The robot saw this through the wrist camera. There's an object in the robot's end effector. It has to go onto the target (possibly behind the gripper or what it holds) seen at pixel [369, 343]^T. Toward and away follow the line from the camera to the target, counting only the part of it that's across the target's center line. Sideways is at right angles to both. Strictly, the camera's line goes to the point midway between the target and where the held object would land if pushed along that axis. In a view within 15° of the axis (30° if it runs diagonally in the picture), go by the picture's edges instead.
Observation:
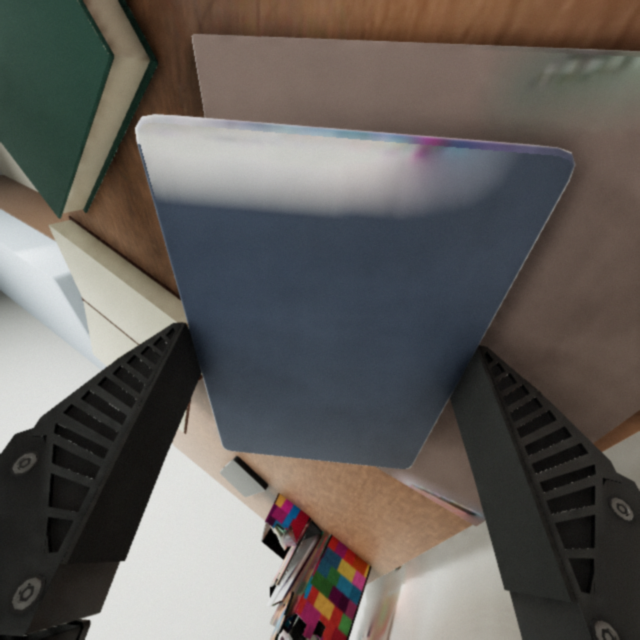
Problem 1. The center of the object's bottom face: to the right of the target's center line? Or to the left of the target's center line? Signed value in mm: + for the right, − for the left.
-15.6
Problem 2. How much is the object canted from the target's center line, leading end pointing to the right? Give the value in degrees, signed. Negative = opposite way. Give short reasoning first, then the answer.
Leading end at [328, 343]
10 mm back along its center line: [327, 360]
If it were straight, that would be at [316, 358]
The difference has a component of 10.2 px to the right
At about 2.51 px/mm, that's 10.2 / 2.51 = 4.1 mm
Its rear end leans asin(4.1 / 10) = 24° that way, so its leading end points to the left
Final answer: -24
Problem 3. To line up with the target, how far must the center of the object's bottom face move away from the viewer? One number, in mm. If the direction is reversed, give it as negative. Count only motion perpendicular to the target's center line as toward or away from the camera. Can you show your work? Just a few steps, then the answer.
Leading end at [328, 343], target at [369, 343]
Gap along the axis ≈ 32.6 mm
Pushed straight on, it lands at [359, 307]
Its miss has a component of 23.2 px toward the viewer
Scale that way ≈ 1.43 px/mm
Offset = 23.2 / 1.43 = 16.2 mm
Final answer: 16.2
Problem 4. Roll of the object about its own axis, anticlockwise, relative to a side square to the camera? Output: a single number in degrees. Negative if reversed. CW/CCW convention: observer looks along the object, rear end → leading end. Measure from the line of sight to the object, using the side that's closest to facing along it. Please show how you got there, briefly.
Across its leading end, its midline runs from [207, 332] to [451, 355]
Square to the camera, that would run from [208, 334] to [452, 353]
So it's rolled about 2° clockwise
Final answer: -2
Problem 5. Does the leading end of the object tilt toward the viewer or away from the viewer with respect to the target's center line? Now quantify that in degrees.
away, 11°
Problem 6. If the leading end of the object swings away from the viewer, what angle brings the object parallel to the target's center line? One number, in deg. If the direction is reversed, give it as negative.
-11
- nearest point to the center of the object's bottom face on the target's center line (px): [342, 384]
